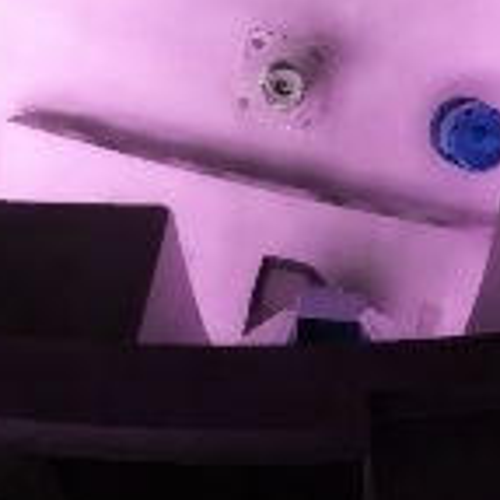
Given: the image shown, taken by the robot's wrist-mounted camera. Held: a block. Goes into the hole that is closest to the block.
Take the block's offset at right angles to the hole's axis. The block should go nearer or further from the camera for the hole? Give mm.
Nearer, 3.2 mm.
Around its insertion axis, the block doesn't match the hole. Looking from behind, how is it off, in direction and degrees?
Counter-clockwise by 9°
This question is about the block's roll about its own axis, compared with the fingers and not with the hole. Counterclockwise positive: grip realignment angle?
+6°
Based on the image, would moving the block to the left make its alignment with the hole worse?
No
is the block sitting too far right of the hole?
yes
